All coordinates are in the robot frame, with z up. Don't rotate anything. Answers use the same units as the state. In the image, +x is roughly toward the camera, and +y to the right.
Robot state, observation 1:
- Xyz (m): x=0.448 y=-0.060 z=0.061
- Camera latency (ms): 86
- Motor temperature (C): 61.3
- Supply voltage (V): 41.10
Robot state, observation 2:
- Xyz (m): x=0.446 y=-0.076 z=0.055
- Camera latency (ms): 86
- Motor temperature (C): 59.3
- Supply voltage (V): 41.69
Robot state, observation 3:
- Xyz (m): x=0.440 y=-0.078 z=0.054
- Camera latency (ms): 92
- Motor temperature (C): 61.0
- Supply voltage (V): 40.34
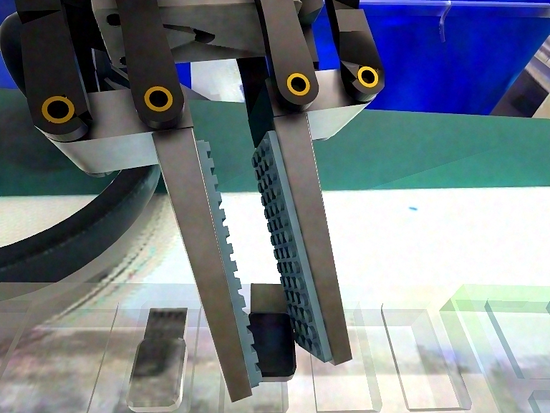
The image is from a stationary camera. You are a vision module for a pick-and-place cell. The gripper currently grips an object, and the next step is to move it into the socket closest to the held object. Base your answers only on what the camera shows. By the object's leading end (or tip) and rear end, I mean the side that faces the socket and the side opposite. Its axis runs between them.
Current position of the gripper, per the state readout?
x=0.440 y=-0.078 z=0.054
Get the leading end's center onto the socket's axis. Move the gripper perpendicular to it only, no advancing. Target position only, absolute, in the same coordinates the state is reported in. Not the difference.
x=0.445 y=-0.083 z=0.054
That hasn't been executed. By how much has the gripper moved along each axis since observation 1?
x=-0.008 y=-0.018 z=-0.007
